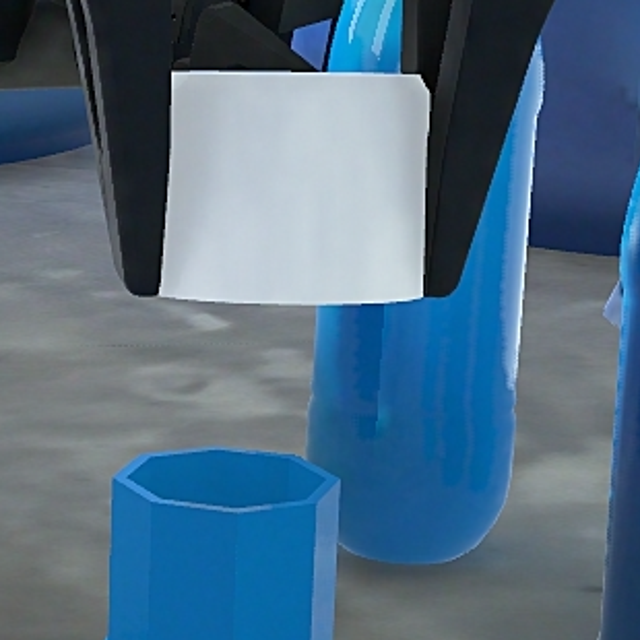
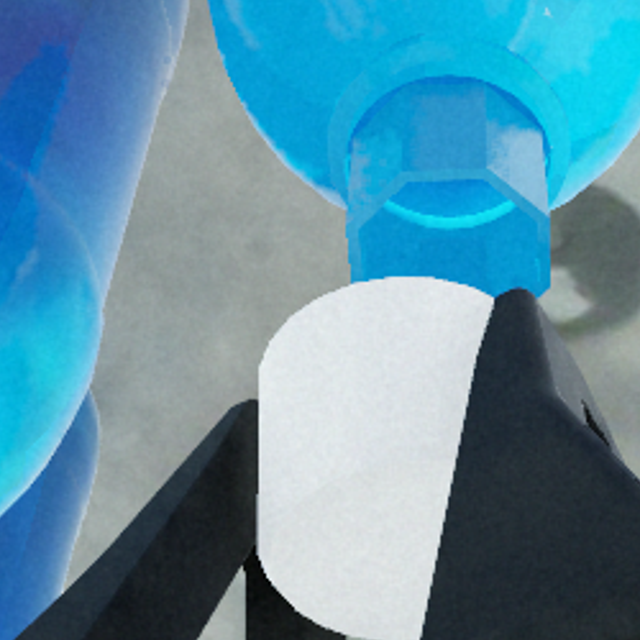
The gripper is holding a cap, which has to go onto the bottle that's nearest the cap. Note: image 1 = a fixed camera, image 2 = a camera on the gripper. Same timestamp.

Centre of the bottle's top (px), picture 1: (226, 478)
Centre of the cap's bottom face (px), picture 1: (284, 292)
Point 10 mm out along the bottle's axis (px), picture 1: (229, 392)
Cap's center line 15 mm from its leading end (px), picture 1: (287, 156)
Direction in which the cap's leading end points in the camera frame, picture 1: [-0.01, 0.99, 0.11]
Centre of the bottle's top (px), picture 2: (449, 257)
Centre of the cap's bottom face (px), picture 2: (401, 382)
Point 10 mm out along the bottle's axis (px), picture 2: (449, 305)
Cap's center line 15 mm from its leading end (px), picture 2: (409, 487)
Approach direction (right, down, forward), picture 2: [-0.02, -0.62, 0.78]
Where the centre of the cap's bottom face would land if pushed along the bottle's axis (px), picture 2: (405, 272)
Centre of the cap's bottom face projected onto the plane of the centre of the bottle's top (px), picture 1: (277, 479)

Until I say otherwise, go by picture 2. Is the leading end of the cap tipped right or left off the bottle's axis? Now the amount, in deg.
4° left

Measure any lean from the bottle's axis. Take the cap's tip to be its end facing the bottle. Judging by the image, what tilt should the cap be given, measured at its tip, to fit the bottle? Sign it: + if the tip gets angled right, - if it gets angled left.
4°

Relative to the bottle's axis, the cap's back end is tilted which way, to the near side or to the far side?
Far side

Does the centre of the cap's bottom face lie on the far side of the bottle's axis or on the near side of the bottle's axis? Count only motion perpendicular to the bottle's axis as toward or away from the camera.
Far side

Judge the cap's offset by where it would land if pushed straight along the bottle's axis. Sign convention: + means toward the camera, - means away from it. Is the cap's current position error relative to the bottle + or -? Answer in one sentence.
The error is -.
